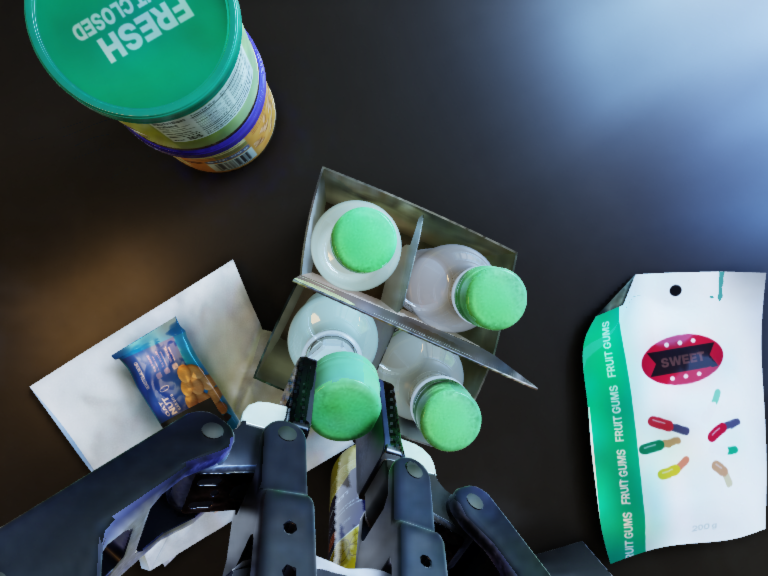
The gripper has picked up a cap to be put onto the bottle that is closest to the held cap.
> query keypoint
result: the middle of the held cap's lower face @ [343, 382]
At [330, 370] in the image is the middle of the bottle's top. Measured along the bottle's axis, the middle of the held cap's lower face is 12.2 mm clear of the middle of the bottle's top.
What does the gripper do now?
Tilt the cap's tail end 17 deg up in the image, pivoting on its leading end. Move the cap 5 mm left and 1 mm up in the image. Then push it straight on.
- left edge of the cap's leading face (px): [306, 383]
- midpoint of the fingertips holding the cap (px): [336, 390]
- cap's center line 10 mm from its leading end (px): [343, 398]
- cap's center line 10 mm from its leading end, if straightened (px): [343, 390]
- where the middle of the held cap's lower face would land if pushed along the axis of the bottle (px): [342, 374]
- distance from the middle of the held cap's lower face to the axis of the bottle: 5 mm
